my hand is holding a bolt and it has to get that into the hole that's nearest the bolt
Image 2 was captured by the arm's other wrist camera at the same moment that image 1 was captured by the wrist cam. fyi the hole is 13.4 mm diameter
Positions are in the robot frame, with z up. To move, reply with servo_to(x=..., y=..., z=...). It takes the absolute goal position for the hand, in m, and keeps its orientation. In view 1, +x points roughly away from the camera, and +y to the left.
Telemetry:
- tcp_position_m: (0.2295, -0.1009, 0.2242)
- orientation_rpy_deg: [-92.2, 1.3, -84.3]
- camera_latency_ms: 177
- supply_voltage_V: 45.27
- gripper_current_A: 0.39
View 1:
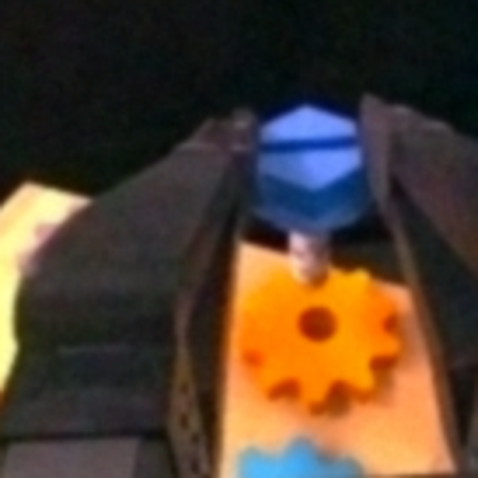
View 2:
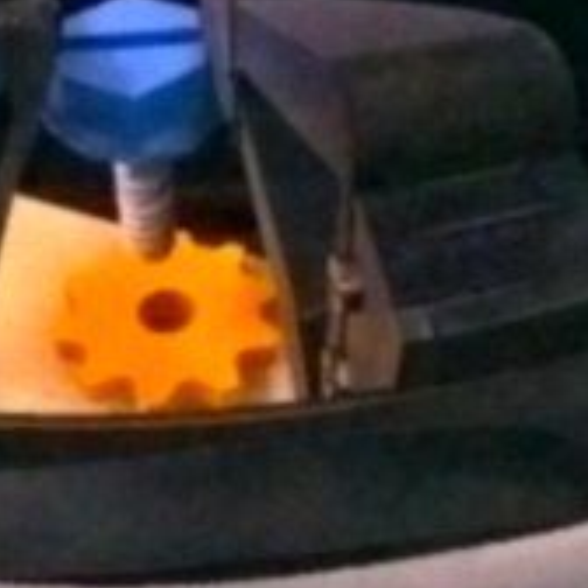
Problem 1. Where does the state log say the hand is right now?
(0.2295, -0.1009, 0.2242)
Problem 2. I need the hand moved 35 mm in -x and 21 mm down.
servo_to(x=0.1945, y=-0.1009, z=0.2032)
